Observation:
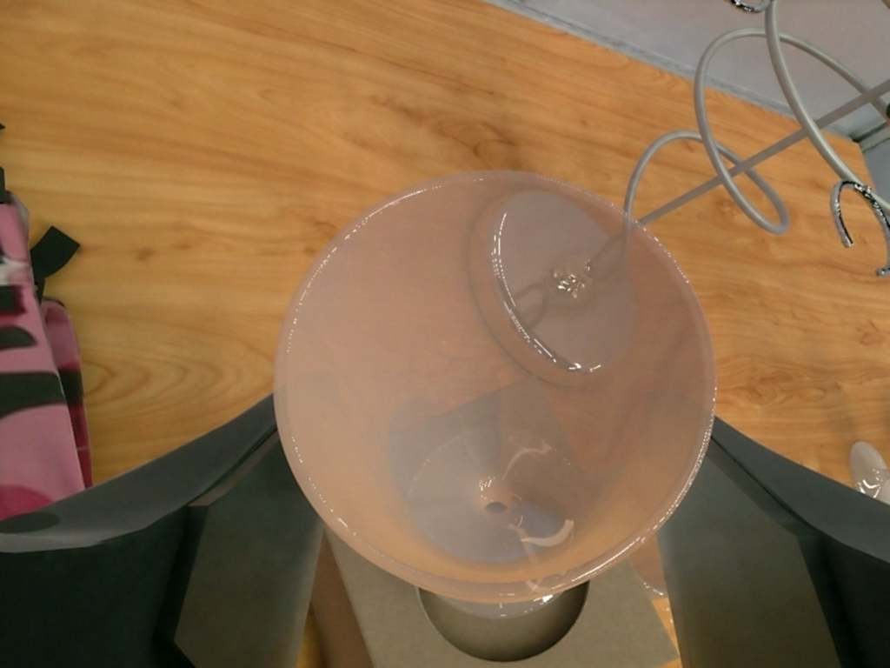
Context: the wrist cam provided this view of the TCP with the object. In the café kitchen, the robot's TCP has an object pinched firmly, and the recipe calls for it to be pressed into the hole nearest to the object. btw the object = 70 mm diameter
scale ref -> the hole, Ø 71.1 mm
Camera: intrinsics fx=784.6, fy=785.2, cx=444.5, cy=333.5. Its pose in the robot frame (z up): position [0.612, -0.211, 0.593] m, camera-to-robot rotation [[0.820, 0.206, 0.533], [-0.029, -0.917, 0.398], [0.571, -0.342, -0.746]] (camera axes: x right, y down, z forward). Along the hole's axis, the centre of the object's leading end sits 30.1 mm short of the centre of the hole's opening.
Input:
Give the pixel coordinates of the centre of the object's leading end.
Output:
[496, 519]
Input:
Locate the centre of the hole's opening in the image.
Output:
[500, 566]
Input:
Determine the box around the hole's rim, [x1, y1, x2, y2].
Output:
[413, 479, 590, 661]
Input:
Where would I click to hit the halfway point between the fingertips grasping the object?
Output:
[492, 372]
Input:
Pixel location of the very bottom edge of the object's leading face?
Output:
[498, 618]
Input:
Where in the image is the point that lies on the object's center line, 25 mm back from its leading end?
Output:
[495, 512]
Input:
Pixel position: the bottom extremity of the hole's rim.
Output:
[503, 662]
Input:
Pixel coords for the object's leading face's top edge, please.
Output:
[493, 426]
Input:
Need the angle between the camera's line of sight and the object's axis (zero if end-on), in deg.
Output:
5
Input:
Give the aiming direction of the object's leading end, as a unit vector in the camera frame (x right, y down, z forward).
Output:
[0.07, 0.31, 0.95]
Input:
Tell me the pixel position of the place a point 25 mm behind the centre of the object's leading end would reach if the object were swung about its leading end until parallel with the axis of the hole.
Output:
[495, 506]
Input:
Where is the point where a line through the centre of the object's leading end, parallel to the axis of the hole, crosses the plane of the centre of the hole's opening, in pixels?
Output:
[497, 532]
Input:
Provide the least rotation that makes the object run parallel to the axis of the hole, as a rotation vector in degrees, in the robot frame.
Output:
[-4, 0, -3]
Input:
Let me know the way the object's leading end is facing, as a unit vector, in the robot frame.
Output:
[0.62, 0.09, -0.78]
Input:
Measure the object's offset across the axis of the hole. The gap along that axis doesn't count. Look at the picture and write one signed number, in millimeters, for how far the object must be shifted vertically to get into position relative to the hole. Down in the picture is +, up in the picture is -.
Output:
+14 mm
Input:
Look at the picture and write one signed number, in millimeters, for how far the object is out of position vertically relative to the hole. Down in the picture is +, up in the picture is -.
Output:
-14 mm
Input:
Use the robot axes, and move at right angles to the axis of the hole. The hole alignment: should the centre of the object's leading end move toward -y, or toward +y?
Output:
-y
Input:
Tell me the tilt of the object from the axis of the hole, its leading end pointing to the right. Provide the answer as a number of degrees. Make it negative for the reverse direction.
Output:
-1
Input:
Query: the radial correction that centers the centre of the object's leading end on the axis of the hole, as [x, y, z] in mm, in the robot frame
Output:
[0.5, -13.7, 0.4]
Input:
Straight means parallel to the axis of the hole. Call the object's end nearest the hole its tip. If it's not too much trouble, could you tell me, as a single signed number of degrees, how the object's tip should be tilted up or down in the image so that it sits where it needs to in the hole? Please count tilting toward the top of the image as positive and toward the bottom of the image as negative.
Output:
-5°
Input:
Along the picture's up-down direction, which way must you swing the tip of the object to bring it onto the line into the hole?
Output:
Downward
